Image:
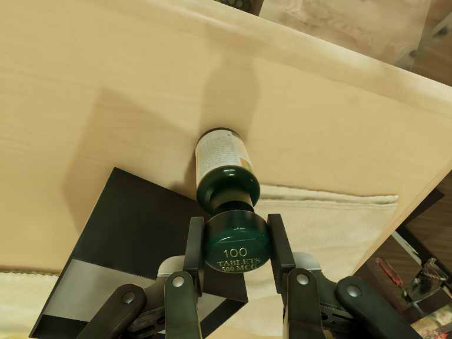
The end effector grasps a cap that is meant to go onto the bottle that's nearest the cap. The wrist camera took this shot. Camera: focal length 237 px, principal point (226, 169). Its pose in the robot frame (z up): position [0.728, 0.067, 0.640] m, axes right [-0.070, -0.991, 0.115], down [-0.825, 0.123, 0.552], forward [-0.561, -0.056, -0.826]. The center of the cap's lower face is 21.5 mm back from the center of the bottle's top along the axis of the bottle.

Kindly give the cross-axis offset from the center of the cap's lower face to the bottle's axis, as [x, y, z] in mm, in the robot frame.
[-9.2, -1.0, 0.0]

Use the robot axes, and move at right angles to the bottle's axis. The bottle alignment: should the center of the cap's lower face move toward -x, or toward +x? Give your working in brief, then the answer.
Move to the right ≈ 0.2 mm, along [0.08, -1.00, 0.00]
Move further from the camera ≈ 9.2 mm, along [-1.00, -0.08, 0.00]
x: 0.2 × 0.08 + 9.2 × -1.0 = -9.2 mm
So: -x

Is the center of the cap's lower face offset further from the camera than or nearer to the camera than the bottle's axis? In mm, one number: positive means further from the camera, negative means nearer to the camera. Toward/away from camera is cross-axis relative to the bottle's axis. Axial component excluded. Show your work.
Leading end at (235, 232), bottle at (233, 217)
Gap along the axis ≈ 21.5 mm
Pushed straight on, it lands at (231, 207)
Its miss has a component of 9.7 px nearer to the camera
Scale that way ≈ 1.05 px/mm
Offset = 9.7 / 1.05 = 9.2 mm
So: -9.2

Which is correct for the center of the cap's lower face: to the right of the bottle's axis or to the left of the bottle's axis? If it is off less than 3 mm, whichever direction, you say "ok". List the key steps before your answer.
Leading end at (235, 232), bottle at (233, 217)
Gap along the axis ≈ 21.5 mm
Pushed straight on, it lands at (231, 207)
Its miss has a component of 0.4 px to the left
Scale that way ≈ 1.46 px/mm
Offset = 0.4 / 1.46 = 0.3 mm
So: ok

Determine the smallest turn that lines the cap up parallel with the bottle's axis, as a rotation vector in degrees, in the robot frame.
[4, 2, 0]

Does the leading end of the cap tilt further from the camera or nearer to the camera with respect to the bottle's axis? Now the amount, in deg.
nearer, 1°

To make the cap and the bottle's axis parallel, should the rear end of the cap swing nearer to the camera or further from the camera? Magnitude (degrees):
nearer, 1°

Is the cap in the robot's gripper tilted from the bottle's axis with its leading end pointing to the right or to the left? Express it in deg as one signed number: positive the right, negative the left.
4

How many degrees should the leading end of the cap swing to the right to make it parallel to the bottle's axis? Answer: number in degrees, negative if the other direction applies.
-4

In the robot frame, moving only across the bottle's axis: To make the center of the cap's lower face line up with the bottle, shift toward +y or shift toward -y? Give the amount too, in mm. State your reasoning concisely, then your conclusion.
Move to the right ≈ 0.2 mm, along [0.08, -1.00, 0.00]
Move further from the camera ≈ 9.2 mm, along [-1.00, -0.08, 0.00]
y: 0.2 × -1.0 + 9.2 × -0.08 = -0.9 mm
So: -y, 0.9 mm

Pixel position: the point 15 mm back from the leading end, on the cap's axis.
(237, 254)

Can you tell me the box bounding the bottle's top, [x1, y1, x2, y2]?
[211, 200, 254, 232]

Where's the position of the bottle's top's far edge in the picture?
(236, 232)

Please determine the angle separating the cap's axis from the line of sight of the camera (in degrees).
51°

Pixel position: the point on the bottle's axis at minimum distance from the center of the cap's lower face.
(238, 242)

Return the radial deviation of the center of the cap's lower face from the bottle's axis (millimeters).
9.3 mm
